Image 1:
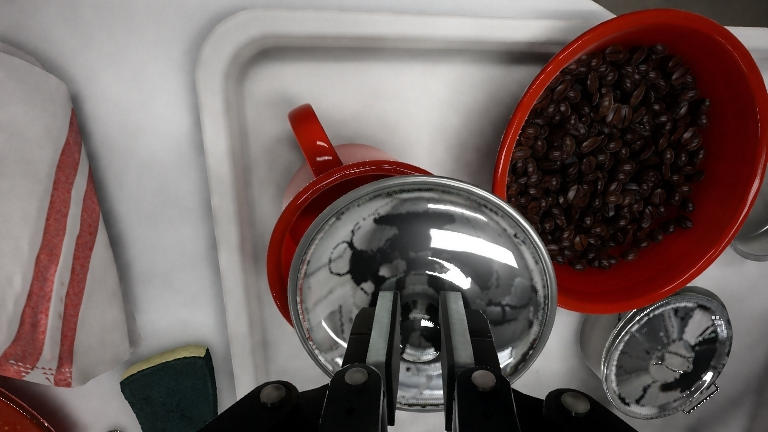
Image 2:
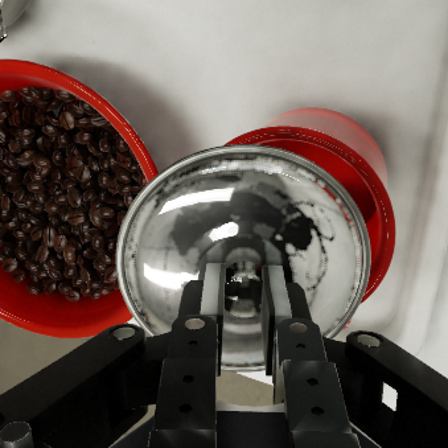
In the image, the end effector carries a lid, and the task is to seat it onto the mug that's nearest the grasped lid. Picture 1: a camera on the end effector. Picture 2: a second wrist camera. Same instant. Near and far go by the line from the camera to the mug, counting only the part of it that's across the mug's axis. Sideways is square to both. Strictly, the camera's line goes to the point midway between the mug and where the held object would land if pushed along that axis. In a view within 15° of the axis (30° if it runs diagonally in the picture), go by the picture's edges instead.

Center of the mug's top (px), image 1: x=376, y=265
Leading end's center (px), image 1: x=418, y=302
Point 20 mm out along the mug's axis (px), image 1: x=386, y=286
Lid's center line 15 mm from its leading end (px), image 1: x=418, y=325
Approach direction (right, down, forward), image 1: [-0.20, -0.31, 0.93]
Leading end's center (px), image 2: x=243, y=265
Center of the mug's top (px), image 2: x=284, y=234
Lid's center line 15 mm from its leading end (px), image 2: x=244, y=285
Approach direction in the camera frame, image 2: [0.27, -0.33, 0.90]
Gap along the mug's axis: 34.0 mm
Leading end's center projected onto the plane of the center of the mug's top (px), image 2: x=264, y=230
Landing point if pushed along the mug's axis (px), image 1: x=397, y=263

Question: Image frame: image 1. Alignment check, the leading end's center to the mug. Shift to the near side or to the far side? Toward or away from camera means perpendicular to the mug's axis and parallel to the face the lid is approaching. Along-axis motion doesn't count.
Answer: Near side

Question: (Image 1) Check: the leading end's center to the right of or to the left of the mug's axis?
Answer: Right

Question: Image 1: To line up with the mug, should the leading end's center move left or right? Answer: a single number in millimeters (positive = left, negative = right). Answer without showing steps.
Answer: 8.1

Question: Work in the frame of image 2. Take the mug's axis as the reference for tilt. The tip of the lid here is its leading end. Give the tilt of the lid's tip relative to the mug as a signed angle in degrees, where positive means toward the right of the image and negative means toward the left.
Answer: -15°

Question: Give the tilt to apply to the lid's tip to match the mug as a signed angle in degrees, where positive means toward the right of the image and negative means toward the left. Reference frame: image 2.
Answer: +15°
